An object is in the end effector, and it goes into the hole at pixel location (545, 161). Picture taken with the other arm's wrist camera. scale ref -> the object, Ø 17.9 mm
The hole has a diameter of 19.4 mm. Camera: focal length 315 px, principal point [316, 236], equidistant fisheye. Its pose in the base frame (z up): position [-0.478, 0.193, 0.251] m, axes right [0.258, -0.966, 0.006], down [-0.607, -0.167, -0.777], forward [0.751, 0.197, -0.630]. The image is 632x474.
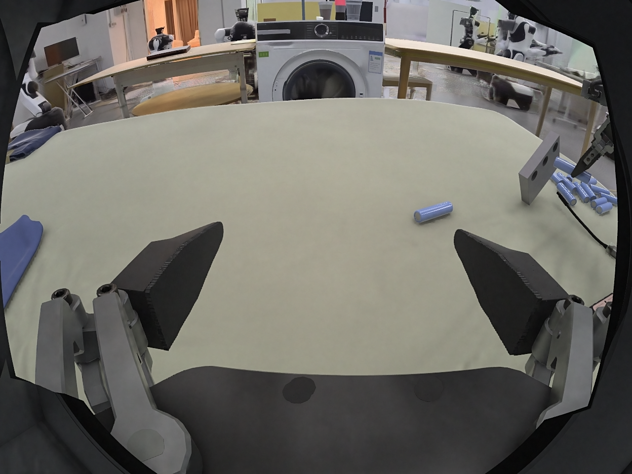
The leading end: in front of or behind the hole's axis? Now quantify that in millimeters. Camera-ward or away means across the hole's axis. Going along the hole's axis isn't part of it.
Unclear from this view: probably between 34 mm in front and 12 mm in front. A closer look or another angle would help.
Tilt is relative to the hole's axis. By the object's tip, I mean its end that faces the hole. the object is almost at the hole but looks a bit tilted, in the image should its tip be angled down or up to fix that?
its tip should be angled up.
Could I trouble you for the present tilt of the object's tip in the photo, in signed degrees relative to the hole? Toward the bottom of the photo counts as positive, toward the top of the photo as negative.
+4°
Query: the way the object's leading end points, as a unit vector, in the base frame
[0.64, 0.77, -0.02]
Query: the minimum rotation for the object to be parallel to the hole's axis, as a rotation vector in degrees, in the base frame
[1, -1, -9]
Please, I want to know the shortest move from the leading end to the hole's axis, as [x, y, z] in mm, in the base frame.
[7.4, -8.4, -12.3]
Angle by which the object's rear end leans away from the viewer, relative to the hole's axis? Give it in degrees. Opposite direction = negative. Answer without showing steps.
8
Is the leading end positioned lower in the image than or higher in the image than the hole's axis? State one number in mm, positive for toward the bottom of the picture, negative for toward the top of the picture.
-8
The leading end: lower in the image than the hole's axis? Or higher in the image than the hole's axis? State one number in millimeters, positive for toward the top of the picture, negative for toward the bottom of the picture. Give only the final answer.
8
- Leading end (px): [555, 161]
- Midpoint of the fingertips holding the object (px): [572, 175]
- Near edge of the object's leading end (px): [554, 160]
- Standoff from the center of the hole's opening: 21 mm
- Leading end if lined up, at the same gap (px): [555, 167]
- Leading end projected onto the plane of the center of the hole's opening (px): [544, 155]
